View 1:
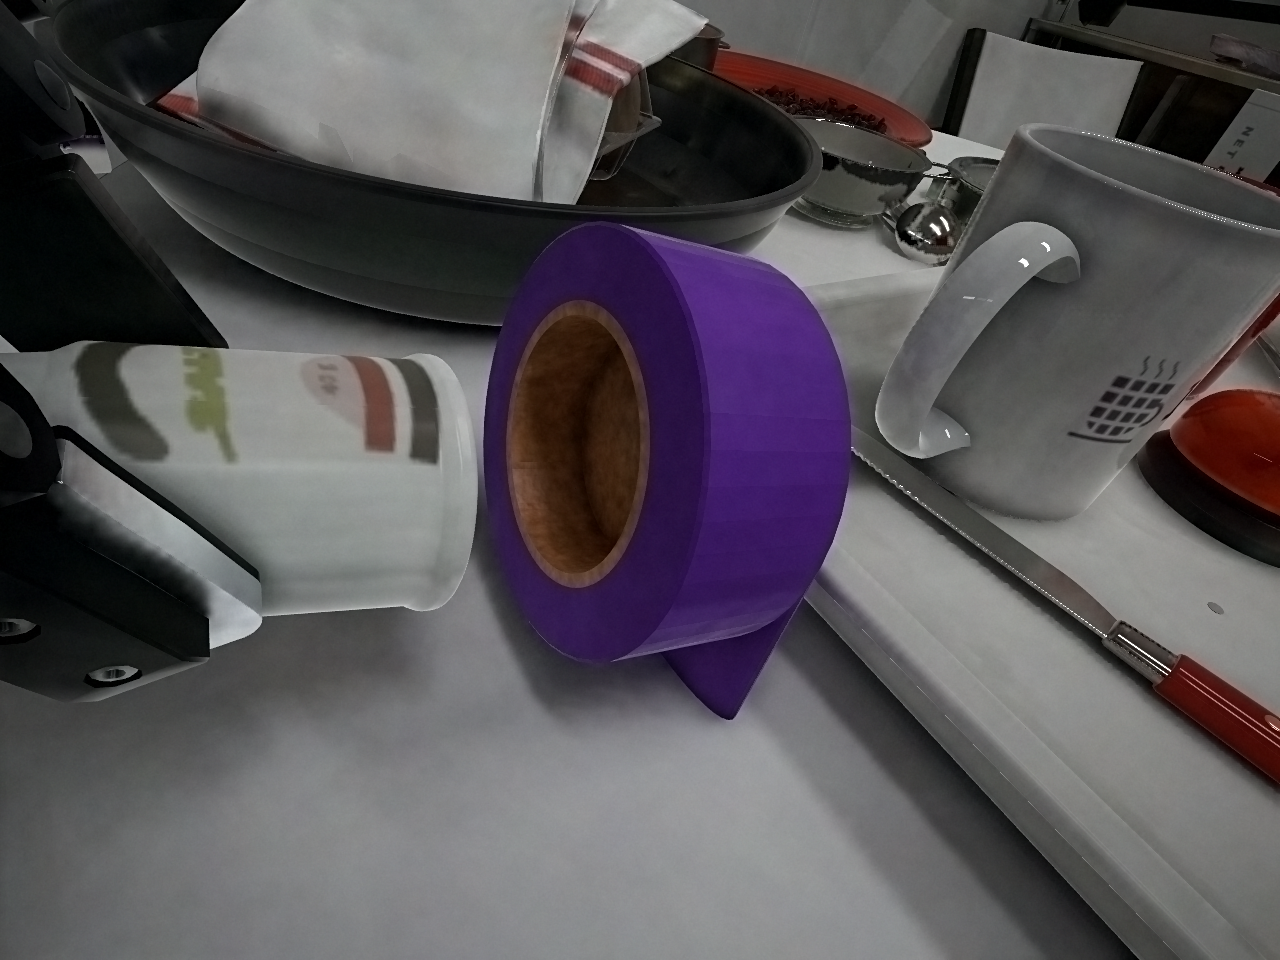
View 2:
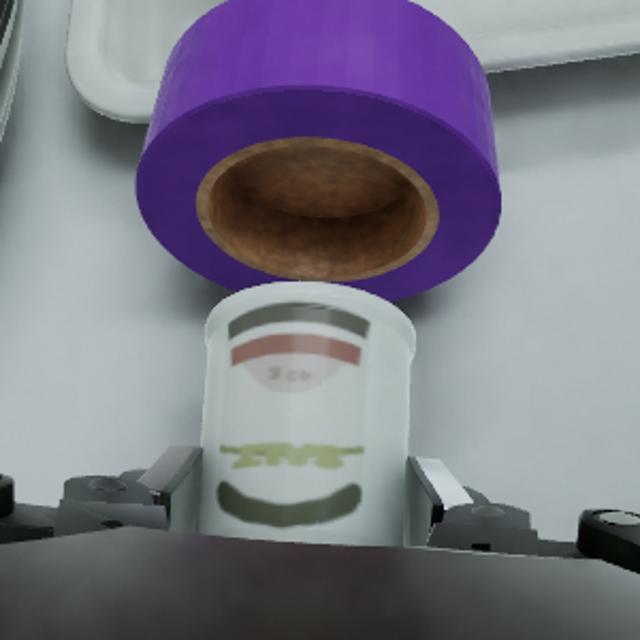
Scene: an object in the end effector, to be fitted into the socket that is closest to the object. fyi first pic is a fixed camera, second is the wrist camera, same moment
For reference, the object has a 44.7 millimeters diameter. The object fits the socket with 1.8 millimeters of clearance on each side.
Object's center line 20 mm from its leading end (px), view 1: (306,483)
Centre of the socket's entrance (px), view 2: (316,218)
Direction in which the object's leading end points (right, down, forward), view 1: [0.80, -0.01, 0.60]
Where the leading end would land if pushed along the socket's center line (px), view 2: (316,244)
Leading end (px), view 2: (310,334)
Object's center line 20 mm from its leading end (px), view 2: (305,421)
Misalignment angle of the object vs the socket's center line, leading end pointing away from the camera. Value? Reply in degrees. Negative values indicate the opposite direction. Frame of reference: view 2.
1
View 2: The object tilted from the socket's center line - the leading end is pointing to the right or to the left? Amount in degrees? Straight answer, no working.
0°
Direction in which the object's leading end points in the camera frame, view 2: [0.01, -0.73, 0.68]
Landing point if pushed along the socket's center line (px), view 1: (547,480)
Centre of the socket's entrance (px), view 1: (565,445)
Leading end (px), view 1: (429,482)
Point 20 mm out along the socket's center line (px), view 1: (463,443)
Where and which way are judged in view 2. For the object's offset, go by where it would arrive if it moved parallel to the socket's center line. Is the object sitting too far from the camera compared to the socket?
Yes
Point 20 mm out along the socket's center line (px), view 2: (311,297)
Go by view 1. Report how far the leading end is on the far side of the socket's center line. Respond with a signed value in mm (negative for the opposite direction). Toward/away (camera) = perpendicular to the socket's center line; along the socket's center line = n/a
7
